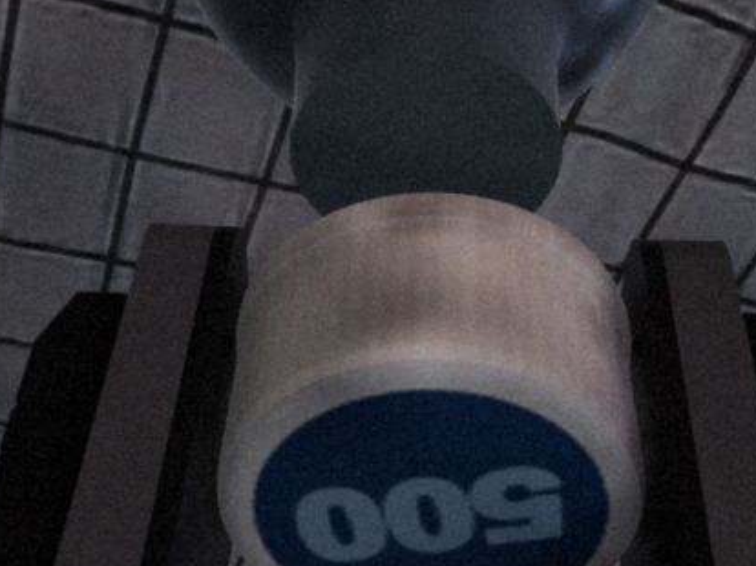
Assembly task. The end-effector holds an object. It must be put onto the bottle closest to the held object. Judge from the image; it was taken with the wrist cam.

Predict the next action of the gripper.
Swing the object's back end 6.1 degrees further from the camera, pivoting on its leading end. Then slide it straight on.

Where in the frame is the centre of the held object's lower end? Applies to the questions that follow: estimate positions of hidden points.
x=433, y=346

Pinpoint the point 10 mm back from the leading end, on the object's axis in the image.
x=432, y=440

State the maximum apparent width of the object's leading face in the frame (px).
392 px

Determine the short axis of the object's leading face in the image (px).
286 px

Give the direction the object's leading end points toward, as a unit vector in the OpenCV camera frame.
[0.00, -0.61, 0.79]

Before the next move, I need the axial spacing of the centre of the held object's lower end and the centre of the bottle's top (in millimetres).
22.6 mm

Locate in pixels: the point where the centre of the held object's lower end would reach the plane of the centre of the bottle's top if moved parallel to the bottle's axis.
x=432, y=158

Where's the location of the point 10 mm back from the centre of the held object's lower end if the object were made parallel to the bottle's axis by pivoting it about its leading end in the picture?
x=433, y=449

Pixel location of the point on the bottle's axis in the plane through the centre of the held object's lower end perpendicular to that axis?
x=425, y=345

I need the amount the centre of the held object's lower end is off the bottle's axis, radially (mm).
0.6 mm
